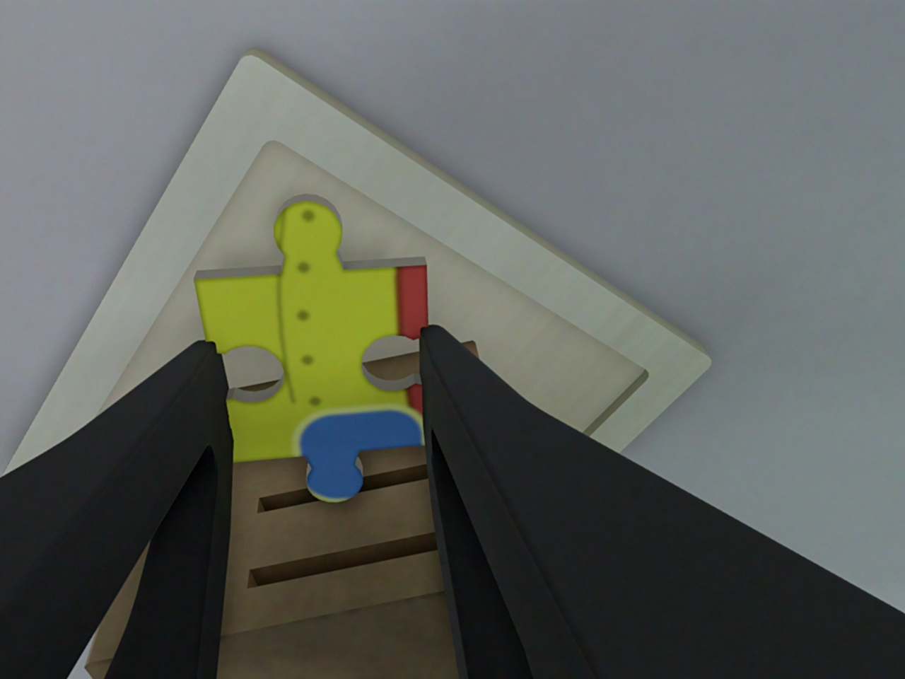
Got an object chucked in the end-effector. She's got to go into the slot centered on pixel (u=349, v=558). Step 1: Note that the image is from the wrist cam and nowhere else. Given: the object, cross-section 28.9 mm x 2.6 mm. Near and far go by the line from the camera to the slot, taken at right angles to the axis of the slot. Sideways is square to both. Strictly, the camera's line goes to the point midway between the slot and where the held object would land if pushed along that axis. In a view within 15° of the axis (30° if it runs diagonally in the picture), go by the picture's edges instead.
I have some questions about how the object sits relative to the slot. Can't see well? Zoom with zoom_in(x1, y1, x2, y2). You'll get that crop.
zoom_in(100, 149, 630, 679)
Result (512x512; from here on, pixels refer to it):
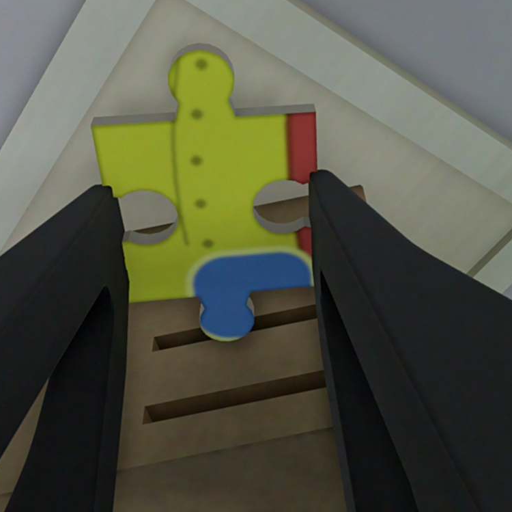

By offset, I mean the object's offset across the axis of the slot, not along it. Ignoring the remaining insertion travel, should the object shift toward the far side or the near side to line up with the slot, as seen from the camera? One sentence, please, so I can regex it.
It should shift toward the near side.

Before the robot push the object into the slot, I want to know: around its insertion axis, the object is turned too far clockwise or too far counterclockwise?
Too far counterclockwise

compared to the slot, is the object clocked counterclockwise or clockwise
counterclockwise

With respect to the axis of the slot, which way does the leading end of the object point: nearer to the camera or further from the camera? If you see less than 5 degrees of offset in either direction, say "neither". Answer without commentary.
neither

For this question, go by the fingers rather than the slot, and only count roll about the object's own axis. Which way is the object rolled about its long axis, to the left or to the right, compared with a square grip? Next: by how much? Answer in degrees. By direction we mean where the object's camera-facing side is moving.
0 degrees
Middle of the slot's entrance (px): (241, 395)
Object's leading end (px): (229, 335)
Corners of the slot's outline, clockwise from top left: (144, 406), (337, 366), (340, 384), (142, 424)
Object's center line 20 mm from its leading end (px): (217, 229)
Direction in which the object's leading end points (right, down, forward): [0.01, 0.86, 0.51]
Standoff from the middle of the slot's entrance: 3 mm
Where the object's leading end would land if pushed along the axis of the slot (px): (233, 348)
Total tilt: 10 degrees
